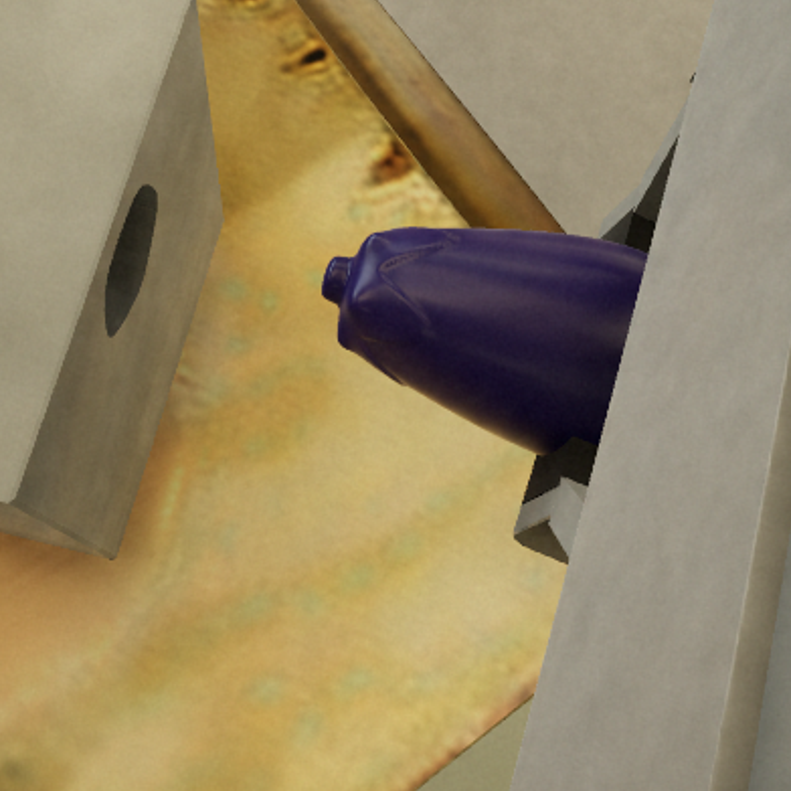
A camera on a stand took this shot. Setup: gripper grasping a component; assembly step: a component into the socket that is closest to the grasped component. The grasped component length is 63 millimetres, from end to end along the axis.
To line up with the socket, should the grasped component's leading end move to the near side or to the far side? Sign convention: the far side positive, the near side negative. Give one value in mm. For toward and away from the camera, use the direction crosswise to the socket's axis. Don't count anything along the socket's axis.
10.7

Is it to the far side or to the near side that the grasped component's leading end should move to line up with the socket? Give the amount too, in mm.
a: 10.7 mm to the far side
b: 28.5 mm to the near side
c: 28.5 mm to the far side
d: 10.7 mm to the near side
a

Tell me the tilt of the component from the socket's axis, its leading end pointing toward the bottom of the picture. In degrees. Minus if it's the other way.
-1

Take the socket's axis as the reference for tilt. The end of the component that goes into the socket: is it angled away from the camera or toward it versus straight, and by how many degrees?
Toward the camera, 2°

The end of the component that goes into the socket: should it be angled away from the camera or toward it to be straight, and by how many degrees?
Away from the camera, 2°
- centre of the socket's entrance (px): (131, 259)
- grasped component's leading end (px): (324, 275)
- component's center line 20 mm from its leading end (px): (447, 310)
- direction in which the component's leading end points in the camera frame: [-0.96, -0.27, -0.10]
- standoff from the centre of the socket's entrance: 31.4 mm
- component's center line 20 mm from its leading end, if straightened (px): (448, 308)
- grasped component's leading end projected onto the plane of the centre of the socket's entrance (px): (125, 222)
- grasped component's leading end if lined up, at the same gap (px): (318, 308)
